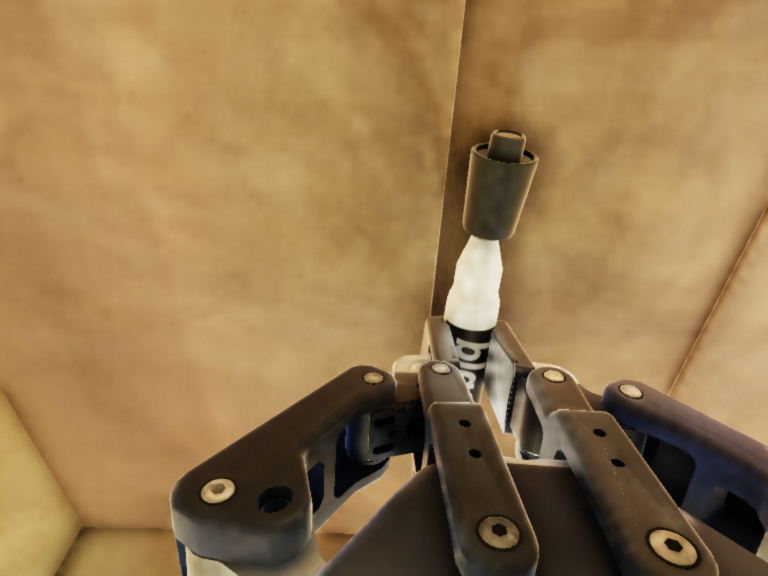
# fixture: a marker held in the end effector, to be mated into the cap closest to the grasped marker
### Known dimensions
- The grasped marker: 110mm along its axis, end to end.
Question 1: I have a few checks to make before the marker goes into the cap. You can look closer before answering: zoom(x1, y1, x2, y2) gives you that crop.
zoom(310, 140, 530, 360)
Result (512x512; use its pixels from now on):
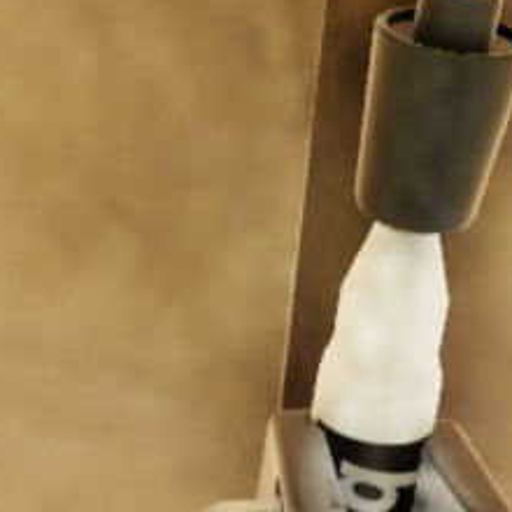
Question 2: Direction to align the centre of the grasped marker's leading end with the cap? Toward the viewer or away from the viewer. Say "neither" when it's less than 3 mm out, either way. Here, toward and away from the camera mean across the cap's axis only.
neither
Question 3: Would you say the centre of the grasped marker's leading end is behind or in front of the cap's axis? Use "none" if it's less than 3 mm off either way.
none
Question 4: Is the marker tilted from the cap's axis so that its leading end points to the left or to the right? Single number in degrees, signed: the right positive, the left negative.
-2
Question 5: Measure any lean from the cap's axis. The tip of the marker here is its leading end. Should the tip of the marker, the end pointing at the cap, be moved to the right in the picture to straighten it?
Yes
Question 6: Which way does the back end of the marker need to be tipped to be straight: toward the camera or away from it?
The back end needs to be tipped away from the camera.
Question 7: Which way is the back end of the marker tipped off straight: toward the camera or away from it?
The back end is tipped toward the camera.
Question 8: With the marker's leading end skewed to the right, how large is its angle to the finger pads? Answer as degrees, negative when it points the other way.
0
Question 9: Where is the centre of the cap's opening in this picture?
x=414, y=204
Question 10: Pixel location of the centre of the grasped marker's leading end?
x=407, y=224
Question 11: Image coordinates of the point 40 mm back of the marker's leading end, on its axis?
x=360, y=480
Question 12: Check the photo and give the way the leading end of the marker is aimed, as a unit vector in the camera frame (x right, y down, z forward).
[0.08, -0.90, -0.44]
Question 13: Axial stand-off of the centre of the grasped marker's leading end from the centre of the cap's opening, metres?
0.004 m
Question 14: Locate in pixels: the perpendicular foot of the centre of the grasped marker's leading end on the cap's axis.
x=407, y=233
